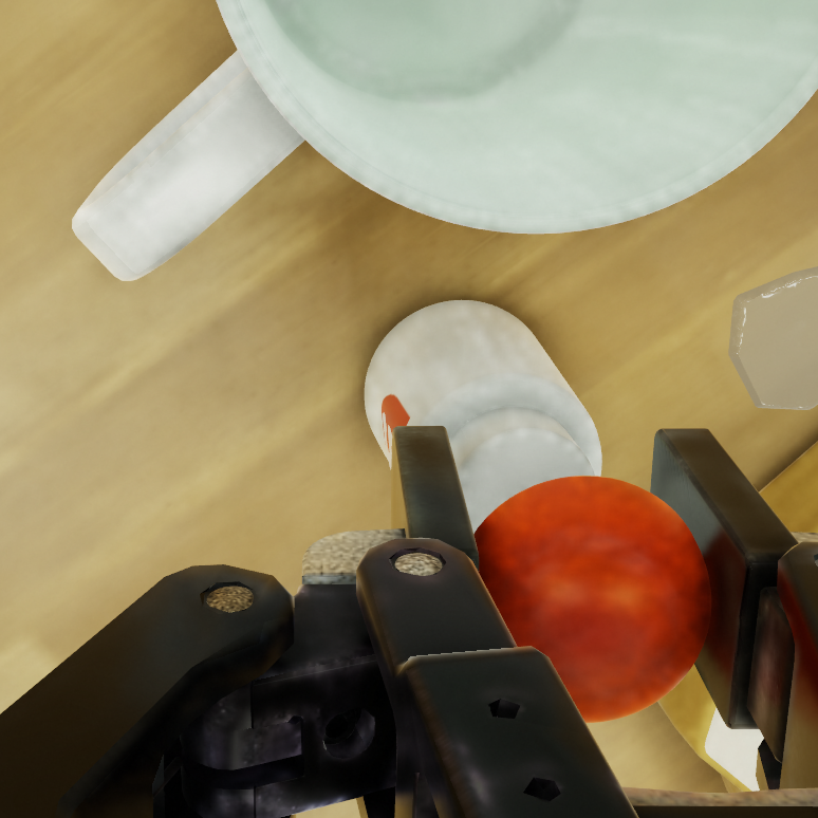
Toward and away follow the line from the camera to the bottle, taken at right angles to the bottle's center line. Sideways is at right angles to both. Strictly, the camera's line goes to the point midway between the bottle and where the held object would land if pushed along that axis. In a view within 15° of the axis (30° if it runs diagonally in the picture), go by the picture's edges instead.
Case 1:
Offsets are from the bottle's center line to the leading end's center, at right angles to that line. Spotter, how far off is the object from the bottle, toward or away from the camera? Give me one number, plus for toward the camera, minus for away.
+2.2 mm
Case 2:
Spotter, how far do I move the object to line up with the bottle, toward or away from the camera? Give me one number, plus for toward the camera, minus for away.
-2.2 mm
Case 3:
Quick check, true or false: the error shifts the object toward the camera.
True
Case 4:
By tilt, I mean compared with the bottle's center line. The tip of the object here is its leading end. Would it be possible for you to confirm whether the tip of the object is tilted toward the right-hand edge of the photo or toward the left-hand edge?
It is tilted toward the right-hand edge.
